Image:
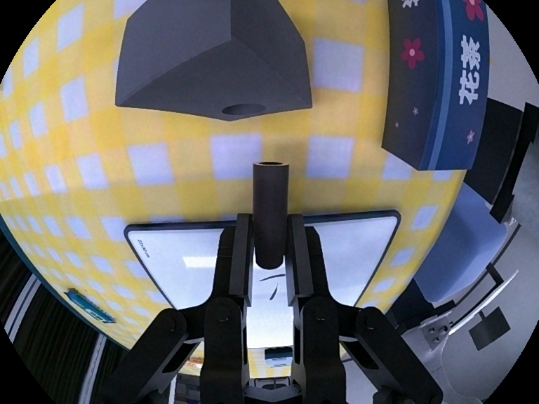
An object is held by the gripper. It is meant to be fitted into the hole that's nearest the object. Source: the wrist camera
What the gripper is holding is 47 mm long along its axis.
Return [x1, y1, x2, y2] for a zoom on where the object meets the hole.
[130, 70, 390, 330]
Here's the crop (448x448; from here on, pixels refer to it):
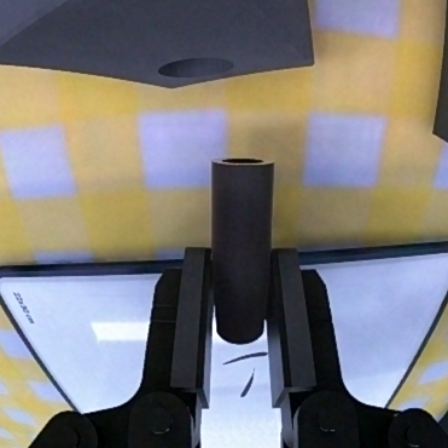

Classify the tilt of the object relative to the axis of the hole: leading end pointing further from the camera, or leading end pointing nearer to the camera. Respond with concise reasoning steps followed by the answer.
If it were straight, the object would be seen about 91° from end-on
It's seen about 94° from end-on
Its tail end leans 94 - 91 = 3° further from the camera, so its leading end points nearer to the camera
So: Nearer

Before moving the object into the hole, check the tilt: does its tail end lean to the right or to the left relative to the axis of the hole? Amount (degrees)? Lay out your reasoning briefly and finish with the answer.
Leading end at (242, 159)
30 mm back along its center line: (241, 276)
If it were straight, that would be at (250, 278)
The difference has a component of 9.1 px to the left
At about 3.87 px/mm, that's 9.1 / 3.87 = 2.4 mm
Its tail end leans asin(2.4 / 30) = 5° that way, so its leading end points to the right
So: Left, 5 degrees

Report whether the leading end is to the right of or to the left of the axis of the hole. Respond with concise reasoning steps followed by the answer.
Leading end at (242, 159), hole at (195, 68)
Gap along the axis ≈ 20.8 mm
Pushed straight in, it lands at (236, 74)
Its miss has a component of 40.3 px to the right
Scale that way ≈ 4.41 px/mm
Offset = 40.3 / 4.41 = 9.1 mm
So: Right

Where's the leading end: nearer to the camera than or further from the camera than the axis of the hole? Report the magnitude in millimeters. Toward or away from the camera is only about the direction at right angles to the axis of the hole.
Further, 8.9 mm
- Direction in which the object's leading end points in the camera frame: [0.01, -0.96, -0.27]
